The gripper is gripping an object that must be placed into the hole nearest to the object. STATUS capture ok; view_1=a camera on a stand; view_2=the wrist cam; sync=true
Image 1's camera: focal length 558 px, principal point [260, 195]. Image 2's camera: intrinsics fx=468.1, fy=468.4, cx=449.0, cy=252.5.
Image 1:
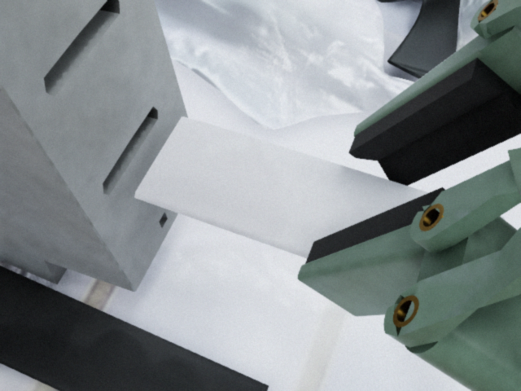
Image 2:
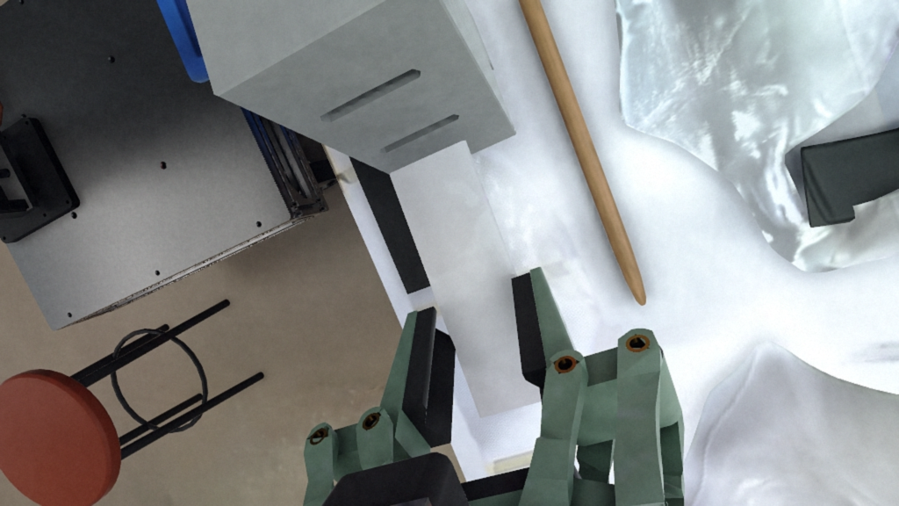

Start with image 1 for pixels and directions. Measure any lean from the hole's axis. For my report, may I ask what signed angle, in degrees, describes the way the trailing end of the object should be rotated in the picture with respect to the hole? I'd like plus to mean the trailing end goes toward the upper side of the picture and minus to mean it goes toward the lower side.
+3°
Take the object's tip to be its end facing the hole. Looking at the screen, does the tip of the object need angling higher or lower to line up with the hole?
Lower
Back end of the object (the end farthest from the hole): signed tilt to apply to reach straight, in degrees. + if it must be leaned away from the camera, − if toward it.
-4°
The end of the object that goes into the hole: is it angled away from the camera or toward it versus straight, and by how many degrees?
Toward the camera, 4°
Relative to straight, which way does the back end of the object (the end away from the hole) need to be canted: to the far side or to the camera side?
Camera side
